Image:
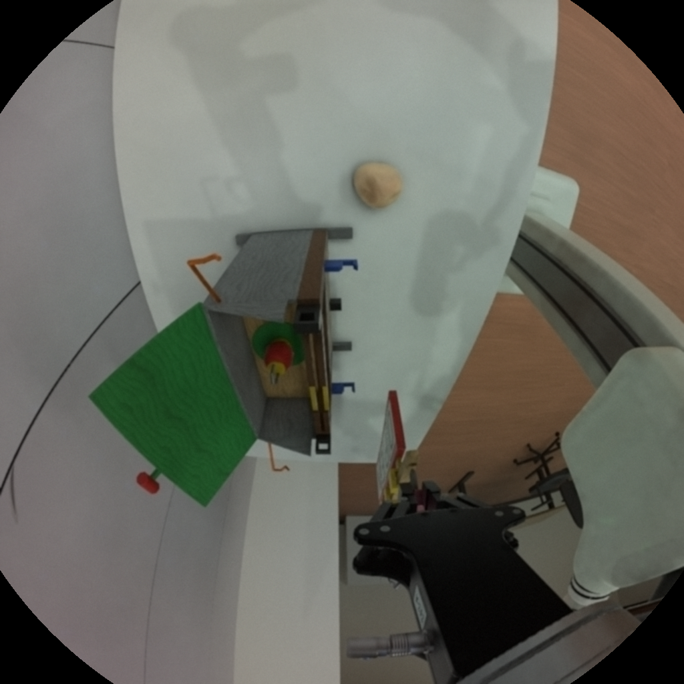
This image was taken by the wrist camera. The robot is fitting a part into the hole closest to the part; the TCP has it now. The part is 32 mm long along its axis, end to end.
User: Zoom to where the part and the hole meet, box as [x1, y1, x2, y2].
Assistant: [380, 440, 480, 540]
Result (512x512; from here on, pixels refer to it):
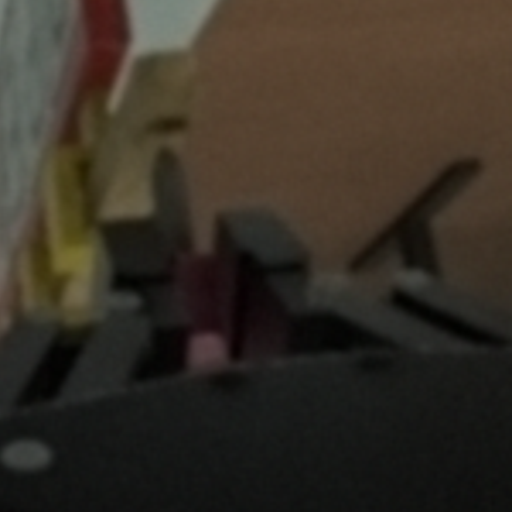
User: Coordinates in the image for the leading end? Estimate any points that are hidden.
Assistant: (164, 147)
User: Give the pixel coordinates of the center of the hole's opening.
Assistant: (164, 125)
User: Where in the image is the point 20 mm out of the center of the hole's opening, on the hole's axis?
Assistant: (183, 252)
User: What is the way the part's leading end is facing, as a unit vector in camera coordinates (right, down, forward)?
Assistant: [0.02, -0.65, 0.76]
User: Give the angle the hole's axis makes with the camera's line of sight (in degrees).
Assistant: 67
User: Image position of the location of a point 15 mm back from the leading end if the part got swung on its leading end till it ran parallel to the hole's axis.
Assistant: (178, 242)
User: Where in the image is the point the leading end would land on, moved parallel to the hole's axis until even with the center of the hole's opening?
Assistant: (162, 132)
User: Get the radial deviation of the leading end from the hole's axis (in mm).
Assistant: 2.3
